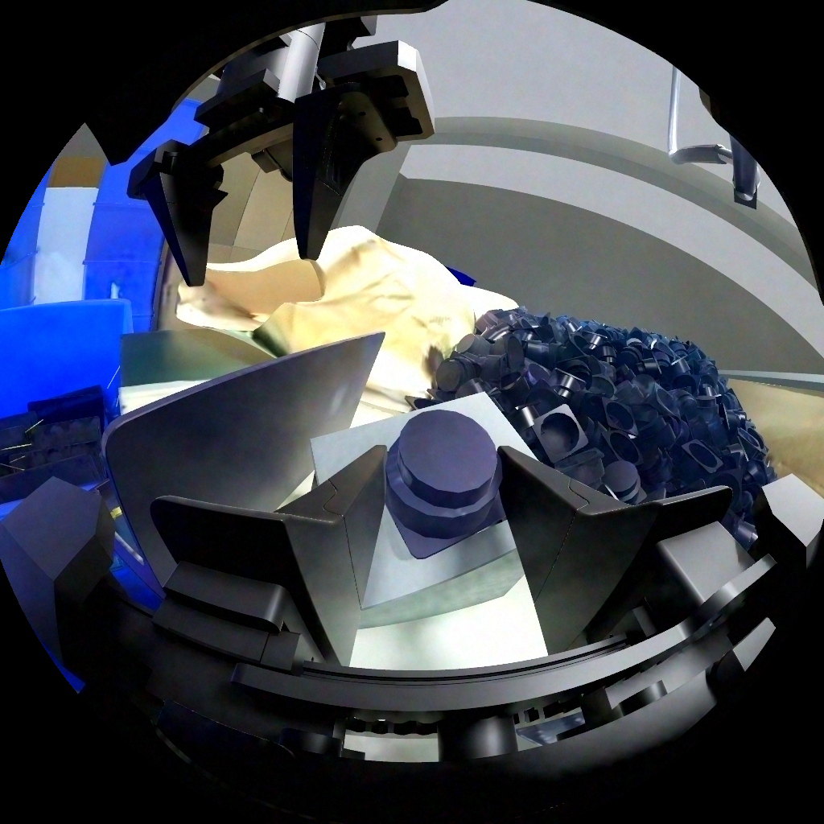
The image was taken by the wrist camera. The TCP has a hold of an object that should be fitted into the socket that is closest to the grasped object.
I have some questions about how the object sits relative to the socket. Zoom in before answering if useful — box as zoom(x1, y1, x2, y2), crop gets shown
zoom(340, 370, 650, 680)
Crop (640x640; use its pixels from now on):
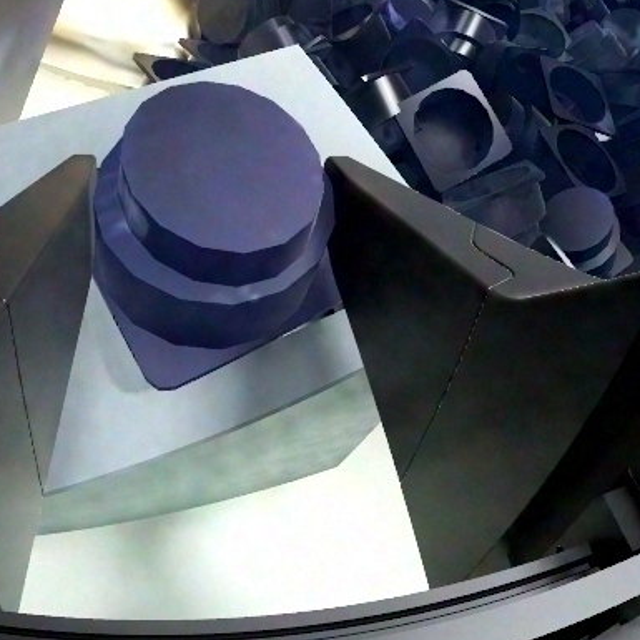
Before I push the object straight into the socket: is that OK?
No. Turn the object 5° clockwise, as seen from its rear end. Shift the object 3 mm left and 2 mm to the far side. Then slide it straight in.
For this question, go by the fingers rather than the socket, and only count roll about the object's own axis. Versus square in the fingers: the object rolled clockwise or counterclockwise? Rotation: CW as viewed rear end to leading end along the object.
counterclockwise
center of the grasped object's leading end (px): (206, 252)
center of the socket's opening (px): (193, 243)
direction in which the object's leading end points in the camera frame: [-0.01, 0.71, 0.70]
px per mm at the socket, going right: 5.2
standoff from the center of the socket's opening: 1 mm
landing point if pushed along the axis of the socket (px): (205, 255)
